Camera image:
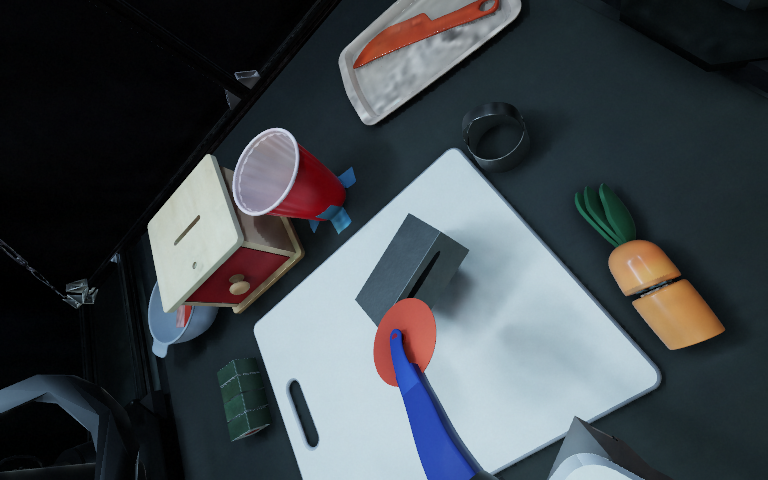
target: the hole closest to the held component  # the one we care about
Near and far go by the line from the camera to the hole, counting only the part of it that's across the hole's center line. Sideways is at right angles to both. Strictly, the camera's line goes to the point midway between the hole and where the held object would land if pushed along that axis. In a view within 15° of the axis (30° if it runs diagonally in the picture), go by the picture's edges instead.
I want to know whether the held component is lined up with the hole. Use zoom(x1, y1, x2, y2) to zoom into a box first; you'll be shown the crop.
zoom(260, 150, 590, 480)
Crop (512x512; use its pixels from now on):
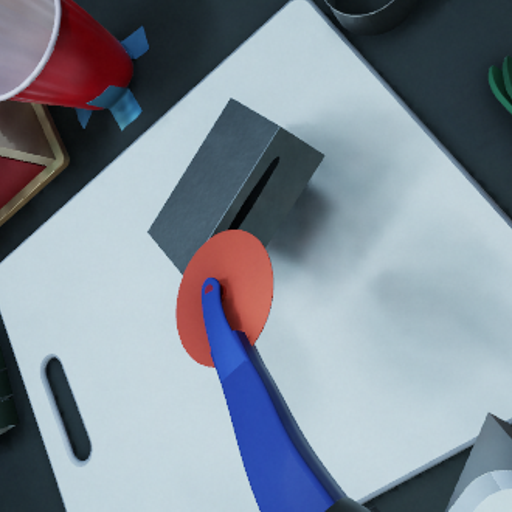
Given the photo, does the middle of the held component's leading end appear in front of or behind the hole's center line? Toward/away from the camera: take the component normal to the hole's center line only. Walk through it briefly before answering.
Leading end at (198, 250), hole at (246, 207)
Gap along the axis ≈ 3.5 mm
Pushed straight in, it lands at (194, 246)
Its miss has a component of 11.4 px toward the viewer
Scale that way ≈ 1.34 px/mm
Offset = 11.4 / 1.34 = 8.5 mm
So: In front
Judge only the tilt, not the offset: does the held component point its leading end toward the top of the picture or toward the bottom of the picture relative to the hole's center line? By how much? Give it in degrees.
Up, 11°
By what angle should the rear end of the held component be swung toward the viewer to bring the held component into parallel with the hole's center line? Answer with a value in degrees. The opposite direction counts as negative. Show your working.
Leading end at (198, 250)
50 mm back along its center line: (239, 328)
If it were straight, that would be at (257, 315)
The difference has a component of 3.0 px toward the viewer
At about 1.39 px/mm, that's 3.0 / 1.39 = 2.2 mm
Its rear end leans asin(2.2 / 50) = 3° that way, so its leading end points away from the viewer
So: -3
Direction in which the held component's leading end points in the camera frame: [-0.34, -0.49, 0.80]
